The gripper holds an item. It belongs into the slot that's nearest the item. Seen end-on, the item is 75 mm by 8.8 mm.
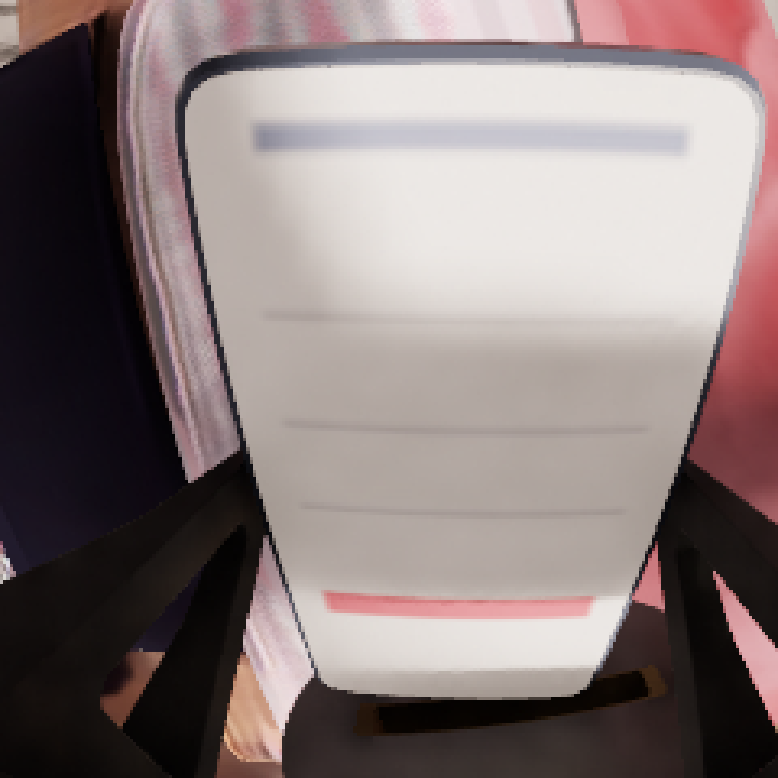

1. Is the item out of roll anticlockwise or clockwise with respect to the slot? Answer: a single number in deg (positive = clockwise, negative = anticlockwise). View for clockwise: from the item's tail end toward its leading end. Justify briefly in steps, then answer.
Across its leading end, its midline runs from (333, 678) to (575, 684)
Matched to the slot, that would run from (332, 685) to (574, 677)
So it's rolled about 4° clockwise
So: 4

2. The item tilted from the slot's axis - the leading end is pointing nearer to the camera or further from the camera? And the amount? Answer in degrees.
further, 25°

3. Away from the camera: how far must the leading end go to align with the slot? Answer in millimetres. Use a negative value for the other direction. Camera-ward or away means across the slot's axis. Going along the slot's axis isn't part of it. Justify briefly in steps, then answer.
Leading end at (454, 686), slot at (510, 707)
Gap along the axis ≈ 10.2 mm
Pushed straight in, it lands at (458, 710)
Its miss has a component of 4.3 px further from the camera
Scale that way ≈ 2.24 px/mm
Offset = 4.3 / 2.24 = 1.9 mm
So: -1.9

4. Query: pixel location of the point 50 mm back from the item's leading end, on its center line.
(458, 600)

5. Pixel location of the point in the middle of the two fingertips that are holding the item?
(463, 481)

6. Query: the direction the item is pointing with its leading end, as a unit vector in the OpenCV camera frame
[0.02, 0.90, 0.44]

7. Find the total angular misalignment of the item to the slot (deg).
26°
